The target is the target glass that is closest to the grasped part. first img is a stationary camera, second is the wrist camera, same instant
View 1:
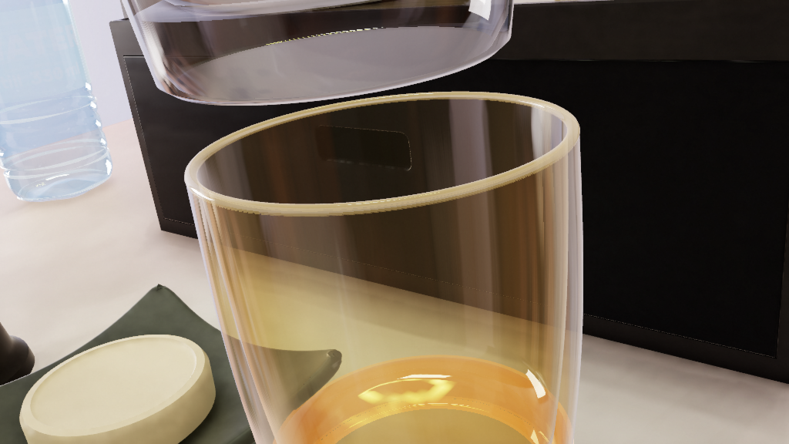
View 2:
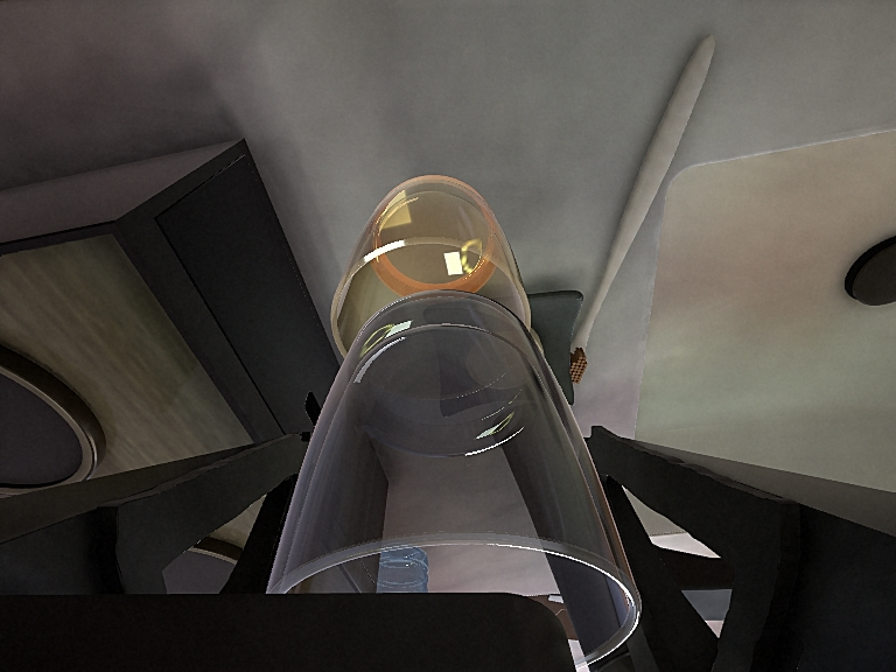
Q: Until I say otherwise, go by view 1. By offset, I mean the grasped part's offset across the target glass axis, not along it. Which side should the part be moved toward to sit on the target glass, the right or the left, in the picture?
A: right
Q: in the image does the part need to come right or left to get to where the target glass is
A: right
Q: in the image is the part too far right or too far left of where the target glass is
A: too far left
